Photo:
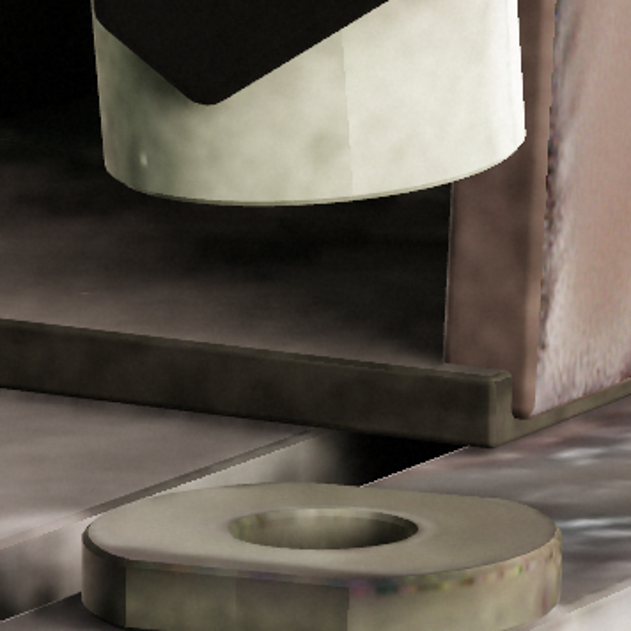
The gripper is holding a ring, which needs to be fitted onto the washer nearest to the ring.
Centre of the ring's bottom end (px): (315, 152)
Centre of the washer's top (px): (322, 528)
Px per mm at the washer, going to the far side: 2.2
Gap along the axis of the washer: 37 mm
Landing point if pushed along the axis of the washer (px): (317, 529)
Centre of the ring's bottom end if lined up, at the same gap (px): (320, 152)
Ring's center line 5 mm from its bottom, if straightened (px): (315, 100)
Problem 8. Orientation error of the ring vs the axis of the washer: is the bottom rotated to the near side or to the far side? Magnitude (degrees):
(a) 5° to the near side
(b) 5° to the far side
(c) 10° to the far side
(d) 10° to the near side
b
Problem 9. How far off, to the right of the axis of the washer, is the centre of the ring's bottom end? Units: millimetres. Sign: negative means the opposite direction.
0
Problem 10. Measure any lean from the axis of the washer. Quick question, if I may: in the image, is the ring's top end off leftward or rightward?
It is off 4° leftward.
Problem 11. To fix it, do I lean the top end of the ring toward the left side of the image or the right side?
Right side
